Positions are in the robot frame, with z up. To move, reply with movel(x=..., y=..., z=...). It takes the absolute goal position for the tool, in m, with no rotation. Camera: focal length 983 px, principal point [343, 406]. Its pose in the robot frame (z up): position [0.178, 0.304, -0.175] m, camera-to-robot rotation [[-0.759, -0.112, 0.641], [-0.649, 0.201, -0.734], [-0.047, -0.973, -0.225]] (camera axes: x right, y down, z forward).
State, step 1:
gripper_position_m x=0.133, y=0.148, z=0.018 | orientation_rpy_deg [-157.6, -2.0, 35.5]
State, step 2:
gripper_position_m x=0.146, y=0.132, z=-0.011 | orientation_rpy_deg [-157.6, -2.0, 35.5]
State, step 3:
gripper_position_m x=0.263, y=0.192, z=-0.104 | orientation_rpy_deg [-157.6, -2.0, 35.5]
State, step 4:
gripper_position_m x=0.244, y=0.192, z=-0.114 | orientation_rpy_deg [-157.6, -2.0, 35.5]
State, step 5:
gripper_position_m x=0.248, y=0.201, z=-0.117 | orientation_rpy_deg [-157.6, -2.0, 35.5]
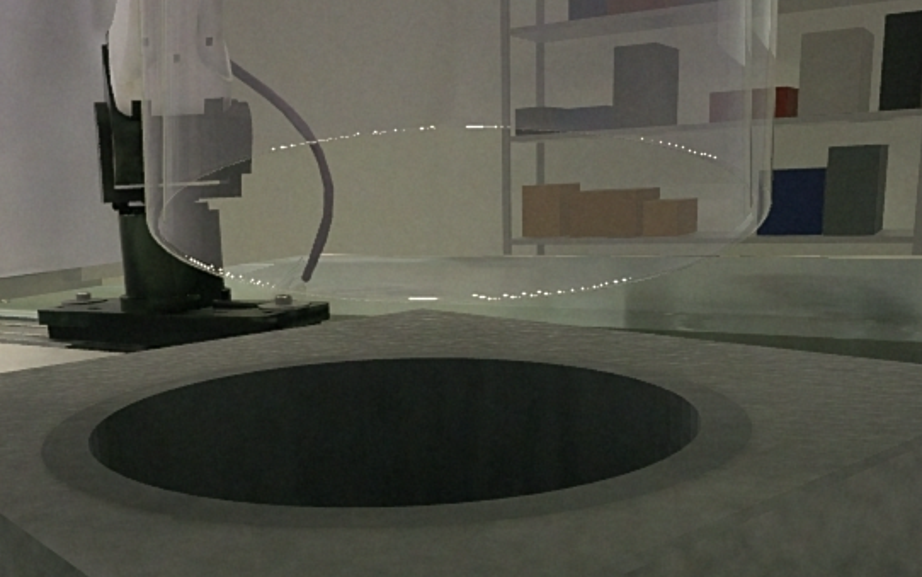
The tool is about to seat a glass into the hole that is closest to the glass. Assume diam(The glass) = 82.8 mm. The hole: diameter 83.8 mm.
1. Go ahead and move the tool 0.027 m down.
movel(x=0.248, y=0.201, z=-0.144)
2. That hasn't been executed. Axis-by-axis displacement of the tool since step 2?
x=0.102, y=0.069, z=-0.106
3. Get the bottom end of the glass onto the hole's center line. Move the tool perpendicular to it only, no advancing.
movel(x=0.253, y=0.209, z=-0.117)
